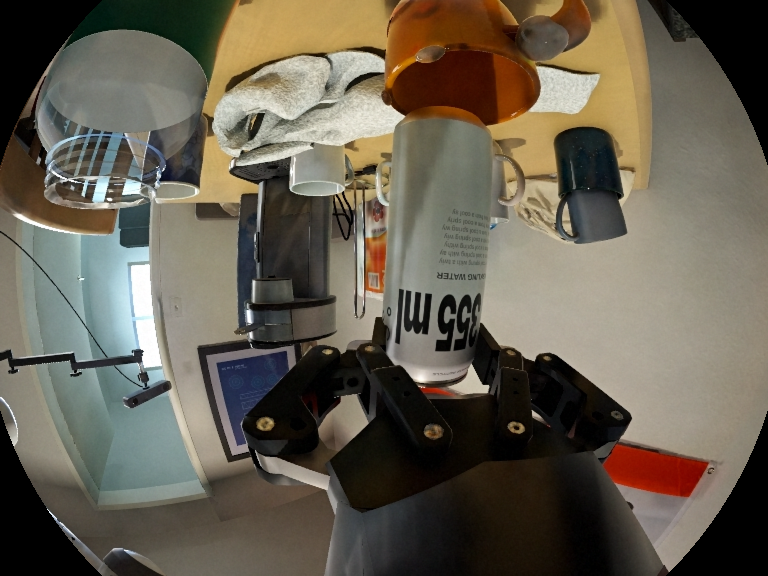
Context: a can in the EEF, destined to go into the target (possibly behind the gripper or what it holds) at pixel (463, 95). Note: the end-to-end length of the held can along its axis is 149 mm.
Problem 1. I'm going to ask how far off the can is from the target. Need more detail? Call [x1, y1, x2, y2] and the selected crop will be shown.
[250, 0, 700, 450]
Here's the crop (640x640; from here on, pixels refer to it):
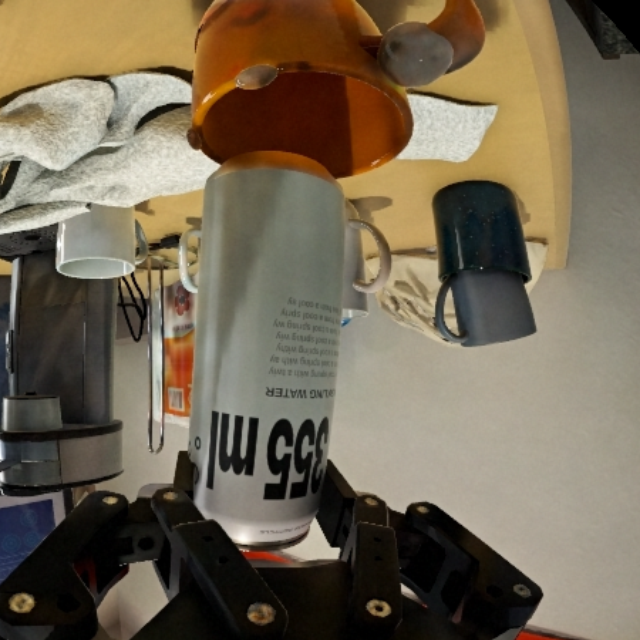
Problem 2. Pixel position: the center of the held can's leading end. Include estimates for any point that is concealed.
[274, 174]
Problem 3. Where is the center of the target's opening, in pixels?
[304, 136]
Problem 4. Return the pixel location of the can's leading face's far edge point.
[278, 194]
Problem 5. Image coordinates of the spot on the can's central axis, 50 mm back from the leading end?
[270, 288]
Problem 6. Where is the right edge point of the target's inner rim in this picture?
[402, 137]
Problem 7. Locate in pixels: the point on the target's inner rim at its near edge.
[299, 71]
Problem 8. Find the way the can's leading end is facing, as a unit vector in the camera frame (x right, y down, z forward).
[0.06, -0.98, -0.17]
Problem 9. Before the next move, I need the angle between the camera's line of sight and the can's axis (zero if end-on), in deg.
65 deg
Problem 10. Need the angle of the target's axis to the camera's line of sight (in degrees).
57 deg
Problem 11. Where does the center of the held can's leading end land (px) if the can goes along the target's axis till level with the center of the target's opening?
[272, 156]
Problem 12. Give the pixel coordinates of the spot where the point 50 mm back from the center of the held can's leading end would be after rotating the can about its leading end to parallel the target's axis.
[281, 287]
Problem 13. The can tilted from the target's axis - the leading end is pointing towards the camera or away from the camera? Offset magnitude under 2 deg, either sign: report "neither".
Towards
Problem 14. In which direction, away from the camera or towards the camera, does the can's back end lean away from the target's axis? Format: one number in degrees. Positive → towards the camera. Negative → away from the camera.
-3
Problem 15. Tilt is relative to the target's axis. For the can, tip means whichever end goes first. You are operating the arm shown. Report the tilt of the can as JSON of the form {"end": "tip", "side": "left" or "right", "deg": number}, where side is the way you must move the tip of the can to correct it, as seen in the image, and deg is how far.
{"end": "tip", "side": "left", "deg": 5}
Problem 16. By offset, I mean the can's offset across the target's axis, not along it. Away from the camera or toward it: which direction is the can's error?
Away from the camera.
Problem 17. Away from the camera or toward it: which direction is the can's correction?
Toward the camera.
